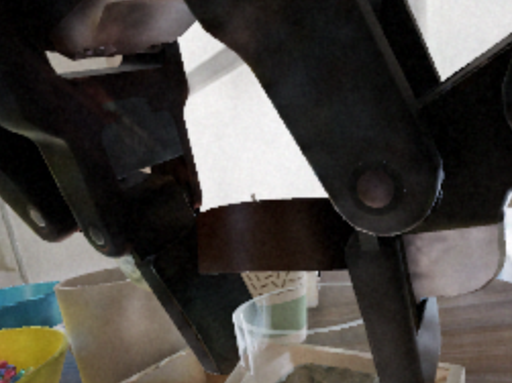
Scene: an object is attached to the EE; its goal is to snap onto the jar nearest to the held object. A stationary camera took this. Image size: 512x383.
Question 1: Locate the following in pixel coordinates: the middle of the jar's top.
(312,302)
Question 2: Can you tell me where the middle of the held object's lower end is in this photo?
(298,270)
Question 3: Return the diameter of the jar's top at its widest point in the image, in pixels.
163 px
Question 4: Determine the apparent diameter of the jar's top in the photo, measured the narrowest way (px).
49 px
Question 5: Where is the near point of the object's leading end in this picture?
(299,271)
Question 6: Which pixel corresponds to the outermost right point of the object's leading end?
(394,268)
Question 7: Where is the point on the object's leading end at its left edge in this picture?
(203,273)
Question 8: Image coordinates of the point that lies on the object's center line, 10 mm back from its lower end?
(297,227)
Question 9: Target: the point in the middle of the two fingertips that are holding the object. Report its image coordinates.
(315,368)
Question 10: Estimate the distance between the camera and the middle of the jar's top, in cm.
8.1 cm
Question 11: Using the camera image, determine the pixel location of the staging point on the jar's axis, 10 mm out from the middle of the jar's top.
(307,262)
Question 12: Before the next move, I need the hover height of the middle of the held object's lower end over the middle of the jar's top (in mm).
8.8 mm
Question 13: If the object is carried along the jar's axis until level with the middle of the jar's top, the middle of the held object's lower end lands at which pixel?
(303,306)
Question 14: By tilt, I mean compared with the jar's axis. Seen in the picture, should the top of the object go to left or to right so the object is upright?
left
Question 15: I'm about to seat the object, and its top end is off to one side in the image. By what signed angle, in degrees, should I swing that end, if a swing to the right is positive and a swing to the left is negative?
-6°
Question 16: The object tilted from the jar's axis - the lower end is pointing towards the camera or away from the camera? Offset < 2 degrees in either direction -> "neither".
Towards
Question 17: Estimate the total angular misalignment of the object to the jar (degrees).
12 degrees
